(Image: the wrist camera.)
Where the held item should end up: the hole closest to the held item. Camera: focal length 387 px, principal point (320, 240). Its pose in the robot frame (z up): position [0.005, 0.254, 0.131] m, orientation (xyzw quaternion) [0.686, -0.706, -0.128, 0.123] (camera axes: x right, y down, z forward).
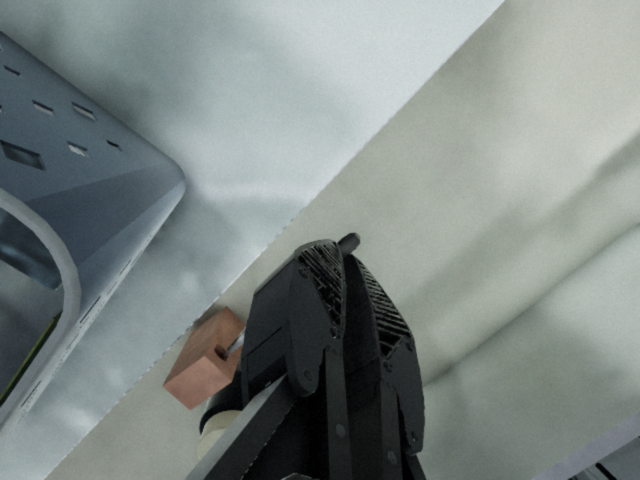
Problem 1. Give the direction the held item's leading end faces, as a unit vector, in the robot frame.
[-0.71, 0.68, -0.19]
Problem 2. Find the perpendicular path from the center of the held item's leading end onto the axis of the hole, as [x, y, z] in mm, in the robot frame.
[1.2, 0.9, -0.7]
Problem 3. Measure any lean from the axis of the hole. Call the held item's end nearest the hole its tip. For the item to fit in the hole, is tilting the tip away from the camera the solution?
No
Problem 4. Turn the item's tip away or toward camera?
toward
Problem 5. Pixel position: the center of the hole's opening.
(221, 352)
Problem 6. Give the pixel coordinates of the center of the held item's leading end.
(225, 352)
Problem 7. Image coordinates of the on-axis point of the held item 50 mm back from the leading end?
(273, 310)
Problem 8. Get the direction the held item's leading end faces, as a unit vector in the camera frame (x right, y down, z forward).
[-0.66, 0.61, 0.44]
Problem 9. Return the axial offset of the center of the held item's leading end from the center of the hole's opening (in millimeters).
2.5 mm
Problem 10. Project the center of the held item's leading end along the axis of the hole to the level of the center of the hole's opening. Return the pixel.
(222, 354)
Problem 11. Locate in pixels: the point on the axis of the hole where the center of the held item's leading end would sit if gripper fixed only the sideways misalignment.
(224, 350)
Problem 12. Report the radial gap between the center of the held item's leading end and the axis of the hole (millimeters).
1.7 mm
